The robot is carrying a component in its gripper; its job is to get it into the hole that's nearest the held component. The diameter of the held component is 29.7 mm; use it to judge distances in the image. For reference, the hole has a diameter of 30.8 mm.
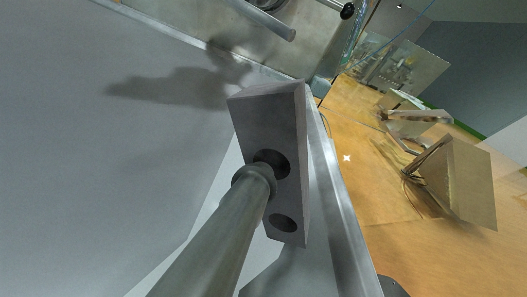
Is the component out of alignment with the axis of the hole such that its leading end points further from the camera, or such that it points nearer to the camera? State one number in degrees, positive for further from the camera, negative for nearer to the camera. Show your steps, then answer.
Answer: If it were straight, the component would be seen about 49° from end-on
It's seen about 26° from end-on
Its tail end leans 49 - 26 = 23° nearer to the camera, so its leading end points further from the camera
Answer: +23

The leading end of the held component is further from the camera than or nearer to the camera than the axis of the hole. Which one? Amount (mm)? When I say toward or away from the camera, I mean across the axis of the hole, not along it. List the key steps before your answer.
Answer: Leading end at [260, 174], hole at [271, 165]
Gap along the axis ≈ 8.0 mm
Pushed straight in, it lands at [264, 167]
Its miss has a component of 5.3 px further from the camera
Scale that way ≈ 0.89 px/mm
Offset = 5.3 / 0.89 = 6.0 mm
Answer: Further, 6.0 mm

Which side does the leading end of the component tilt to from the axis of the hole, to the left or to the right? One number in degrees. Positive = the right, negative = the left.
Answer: -1
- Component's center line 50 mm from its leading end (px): [237, 215]
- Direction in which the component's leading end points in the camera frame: [0.20, -0.23, 0.95]
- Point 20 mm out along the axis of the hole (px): [261, 183]
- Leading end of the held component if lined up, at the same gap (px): [267, 171]
